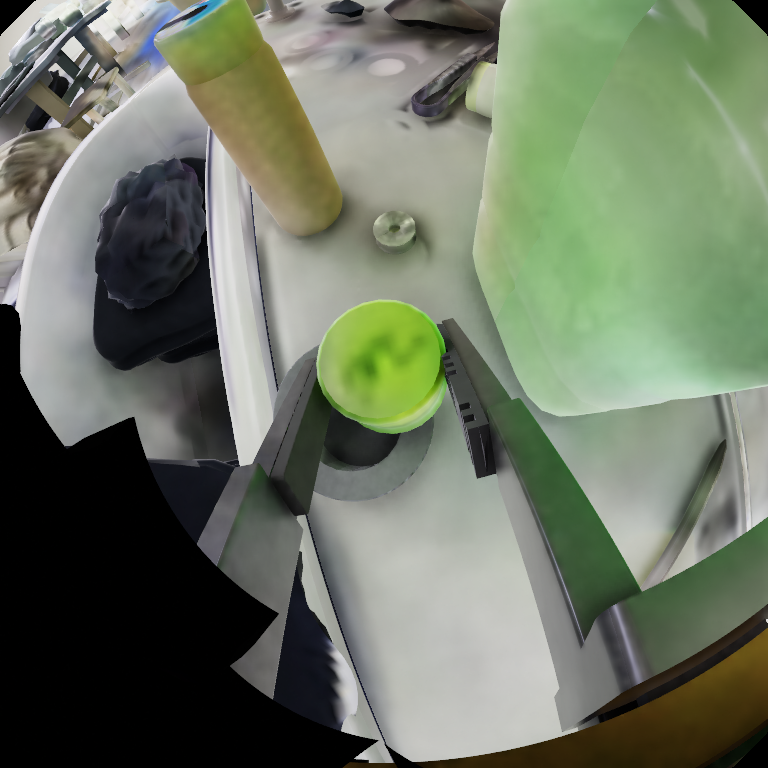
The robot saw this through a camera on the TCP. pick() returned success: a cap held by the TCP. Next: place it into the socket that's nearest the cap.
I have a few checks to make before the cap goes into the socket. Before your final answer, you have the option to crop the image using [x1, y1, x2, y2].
[280, 260, 570, 550]
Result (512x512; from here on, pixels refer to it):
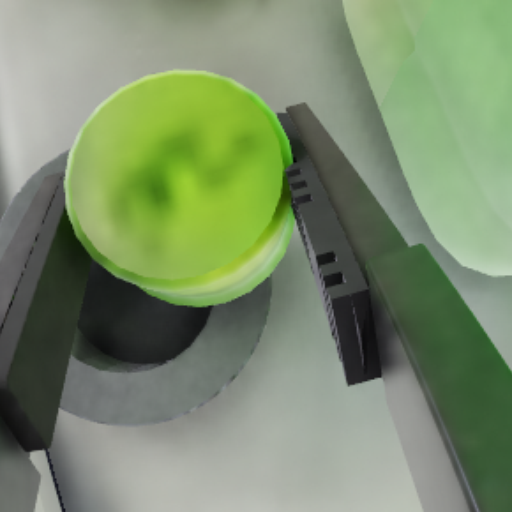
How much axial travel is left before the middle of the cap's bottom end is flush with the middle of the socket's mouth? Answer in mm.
Can't tell exactly from nearly end-on: roughly 0 to 5 mm. A look from the side would settle it.
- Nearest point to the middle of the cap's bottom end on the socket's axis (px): (117, 278)
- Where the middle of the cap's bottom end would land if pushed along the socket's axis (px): (200, 213)
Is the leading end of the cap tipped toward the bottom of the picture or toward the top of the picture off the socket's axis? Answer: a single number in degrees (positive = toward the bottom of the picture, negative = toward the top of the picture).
+3
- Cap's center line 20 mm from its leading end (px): (177, 185)
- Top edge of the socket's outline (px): (122, 184)
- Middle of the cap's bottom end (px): (198, 210)
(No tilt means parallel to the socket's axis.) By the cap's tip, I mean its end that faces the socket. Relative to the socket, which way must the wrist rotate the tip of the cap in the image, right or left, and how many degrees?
Left, 3 degrees
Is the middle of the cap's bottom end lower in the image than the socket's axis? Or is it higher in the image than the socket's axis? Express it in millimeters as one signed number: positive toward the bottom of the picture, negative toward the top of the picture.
-13.0
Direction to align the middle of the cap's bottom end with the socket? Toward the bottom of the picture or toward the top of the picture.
Down
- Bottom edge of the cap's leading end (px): (197, 307)
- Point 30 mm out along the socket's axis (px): (75, 270)
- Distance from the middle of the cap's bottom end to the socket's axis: 20.5 mm
